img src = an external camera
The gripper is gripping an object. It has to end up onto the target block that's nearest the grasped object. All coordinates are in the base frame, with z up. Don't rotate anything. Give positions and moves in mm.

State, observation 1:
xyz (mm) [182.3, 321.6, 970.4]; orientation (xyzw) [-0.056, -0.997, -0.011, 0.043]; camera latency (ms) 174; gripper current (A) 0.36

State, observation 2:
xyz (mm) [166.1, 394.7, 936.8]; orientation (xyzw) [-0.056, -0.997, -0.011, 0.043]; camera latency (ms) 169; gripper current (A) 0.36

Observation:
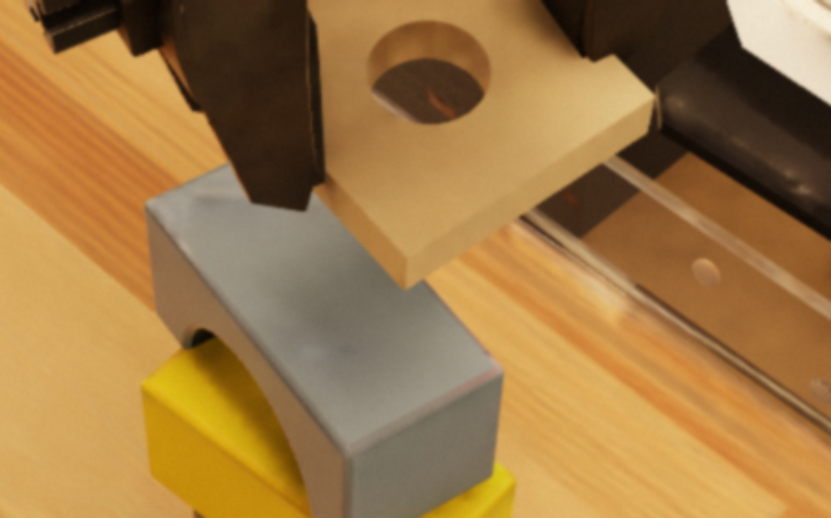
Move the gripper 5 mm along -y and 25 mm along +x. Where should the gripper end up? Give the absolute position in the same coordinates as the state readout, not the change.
[191.1, 389.7, 936.8]
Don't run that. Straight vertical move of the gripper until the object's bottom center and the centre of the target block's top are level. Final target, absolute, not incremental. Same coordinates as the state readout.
[166.1, 394.7, 897.5]
